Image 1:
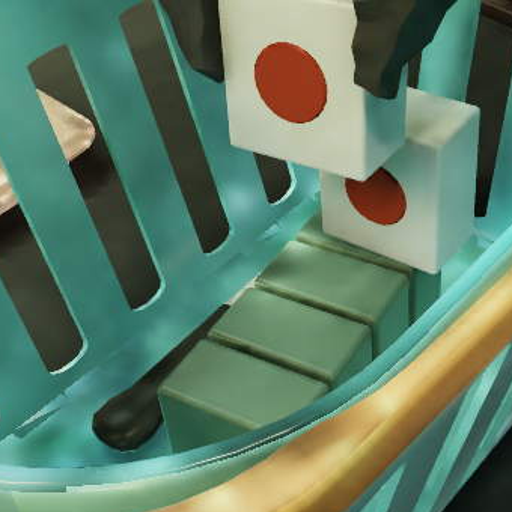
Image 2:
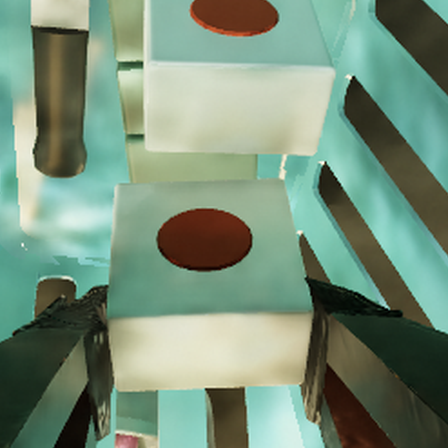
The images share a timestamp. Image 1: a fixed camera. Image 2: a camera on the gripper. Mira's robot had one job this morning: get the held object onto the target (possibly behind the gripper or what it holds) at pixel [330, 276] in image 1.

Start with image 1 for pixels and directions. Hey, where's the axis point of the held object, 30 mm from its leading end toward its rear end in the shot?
(314, 18)
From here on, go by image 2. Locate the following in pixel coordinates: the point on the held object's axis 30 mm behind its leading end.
(207, 317)
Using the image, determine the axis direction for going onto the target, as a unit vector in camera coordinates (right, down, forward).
[-0.05, -0.73, 0.68]
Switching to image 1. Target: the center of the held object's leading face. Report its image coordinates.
(317, 145)
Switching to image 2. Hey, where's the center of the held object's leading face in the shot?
(199, 217)
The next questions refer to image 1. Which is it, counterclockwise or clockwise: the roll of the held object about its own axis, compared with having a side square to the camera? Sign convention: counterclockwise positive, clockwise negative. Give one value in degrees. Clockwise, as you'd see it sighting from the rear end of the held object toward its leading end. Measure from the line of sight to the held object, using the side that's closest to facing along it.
-31
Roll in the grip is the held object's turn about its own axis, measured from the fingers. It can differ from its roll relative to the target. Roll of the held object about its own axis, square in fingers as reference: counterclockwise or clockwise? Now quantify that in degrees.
0°
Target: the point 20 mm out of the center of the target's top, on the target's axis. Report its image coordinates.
(326, 214)
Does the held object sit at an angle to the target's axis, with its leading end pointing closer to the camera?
yes
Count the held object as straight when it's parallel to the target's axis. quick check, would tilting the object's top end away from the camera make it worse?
yes
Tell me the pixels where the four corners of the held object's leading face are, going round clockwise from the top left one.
(228, 147), (276, 111), (406, 143), (364, 184)
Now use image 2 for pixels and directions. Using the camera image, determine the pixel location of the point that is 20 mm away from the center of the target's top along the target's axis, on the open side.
(195, 149)
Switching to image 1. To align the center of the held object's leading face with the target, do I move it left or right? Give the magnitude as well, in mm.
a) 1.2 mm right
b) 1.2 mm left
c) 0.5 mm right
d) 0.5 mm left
a
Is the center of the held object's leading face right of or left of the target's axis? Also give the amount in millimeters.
left, 1.2 mm
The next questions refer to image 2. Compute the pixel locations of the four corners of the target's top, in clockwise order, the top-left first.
(115, 69), (263, 61), (260, 129), (123, 136)
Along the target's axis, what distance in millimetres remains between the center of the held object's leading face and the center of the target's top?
40.8 mm
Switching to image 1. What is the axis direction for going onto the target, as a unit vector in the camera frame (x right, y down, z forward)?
[0.07, 0.75, 0.66]
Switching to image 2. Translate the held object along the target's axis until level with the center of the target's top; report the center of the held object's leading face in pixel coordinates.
(190, 107)
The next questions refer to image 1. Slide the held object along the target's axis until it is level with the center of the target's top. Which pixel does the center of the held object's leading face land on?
(326, 281)
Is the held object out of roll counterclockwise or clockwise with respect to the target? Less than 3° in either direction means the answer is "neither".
neither
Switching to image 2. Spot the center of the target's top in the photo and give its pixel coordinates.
(190, 100)
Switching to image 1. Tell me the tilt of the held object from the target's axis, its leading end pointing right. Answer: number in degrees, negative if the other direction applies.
-2
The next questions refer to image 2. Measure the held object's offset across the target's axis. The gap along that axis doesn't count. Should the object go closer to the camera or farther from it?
Closer
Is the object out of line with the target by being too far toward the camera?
No
